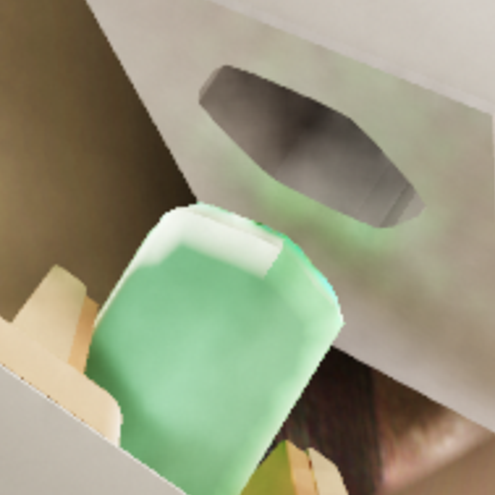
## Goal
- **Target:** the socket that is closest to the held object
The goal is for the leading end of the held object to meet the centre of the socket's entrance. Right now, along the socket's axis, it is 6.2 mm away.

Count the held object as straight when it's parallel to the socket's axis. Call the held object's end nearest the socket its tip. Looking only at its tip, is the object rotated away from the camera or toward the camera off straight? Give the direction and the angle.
Away from the camera, 11°
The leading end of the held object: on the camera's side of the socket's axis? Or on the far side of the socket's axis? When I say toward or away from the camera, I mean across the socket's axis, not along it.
Far side
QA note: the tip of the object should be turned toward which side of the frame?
Right
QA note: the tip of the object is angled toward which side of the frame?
Left
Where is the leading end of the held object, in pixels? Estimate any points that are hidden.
(256, 256)
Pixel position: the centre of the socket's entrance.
(306, 151)
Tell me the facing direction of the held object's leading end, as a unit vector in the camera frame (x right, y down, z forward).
[0.53, -0.82, 0.23]
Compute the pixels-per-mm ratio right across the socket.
10.5
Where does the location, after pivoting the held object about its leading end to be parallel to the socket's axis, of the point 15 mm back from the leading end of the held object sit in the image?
(182, 368)
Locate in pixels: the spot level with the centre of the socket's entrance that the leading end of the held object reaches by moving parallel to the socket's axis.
(287, 210)
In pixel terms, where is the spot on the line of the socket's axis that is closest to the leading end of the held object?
(270, 205)
